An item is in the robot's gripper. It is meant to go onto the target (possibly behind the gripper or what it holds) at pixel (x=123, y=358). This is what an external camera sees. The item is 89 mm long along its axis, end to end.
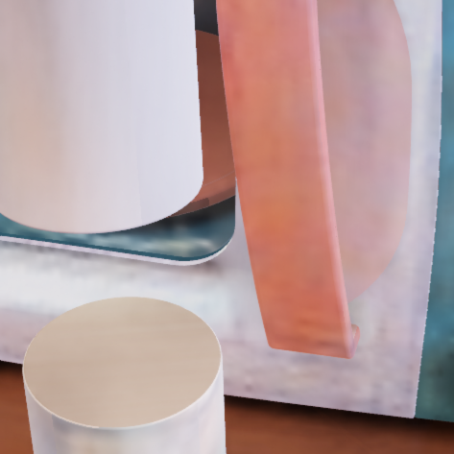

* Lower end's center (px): (96, 184)
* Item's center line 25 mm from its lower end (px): (81, 18)
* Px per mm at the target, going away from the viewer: 4.5
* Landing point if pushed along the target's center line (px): (111, 341)

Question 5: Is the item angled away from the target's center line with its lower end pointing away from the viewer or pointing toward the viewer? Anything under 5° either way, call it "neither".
Toward

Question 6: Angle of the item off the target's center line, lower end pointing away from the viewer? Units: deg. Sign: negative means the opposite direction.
-9.5

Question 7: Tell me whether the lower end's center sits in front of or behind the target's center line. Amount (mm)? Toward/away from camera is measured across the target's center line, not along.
Behind, 4.2 mm

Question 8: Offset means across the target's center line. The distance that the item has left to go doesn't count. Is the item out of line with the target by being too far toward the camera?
No
